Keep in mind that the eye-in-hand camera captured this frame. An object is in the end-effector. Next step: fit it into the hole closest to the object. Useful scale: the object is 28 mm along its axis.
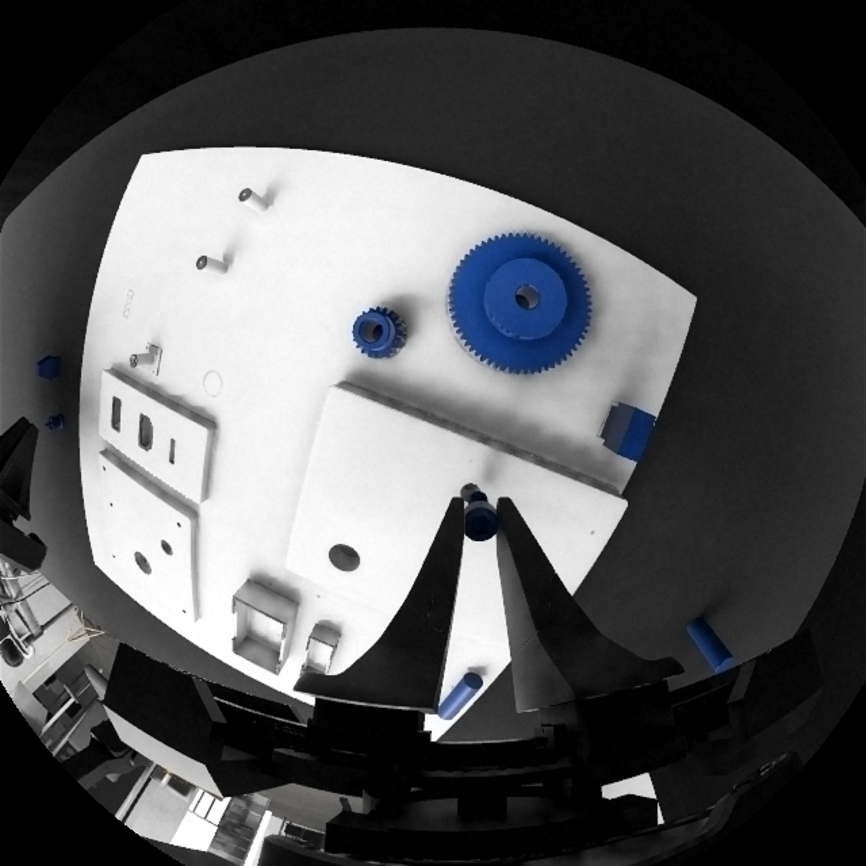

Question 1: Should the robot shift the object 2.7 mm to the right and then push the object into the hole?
Not yet. That move goes the wrong way. Swing the object's back end 5.8° away from the viewer, pivoting on its leading end. Move the object 2.7 mm to the left. Then slide it straight in.
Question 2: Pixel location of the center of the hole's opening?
x=470, y=493
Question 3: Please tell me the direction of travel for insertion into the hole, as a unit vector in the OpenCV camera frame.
[0.07, -0.22, 0.97]
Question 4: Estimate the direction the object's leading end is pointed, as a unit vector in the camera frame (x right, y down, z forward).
[0.09, -0.12, 0.99]
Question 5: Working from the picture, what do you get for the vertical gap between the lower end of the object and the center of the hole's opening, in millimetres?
7.7
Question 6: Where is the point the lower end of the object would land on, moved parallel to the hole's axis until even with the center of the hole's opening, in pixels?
x=476, y=492
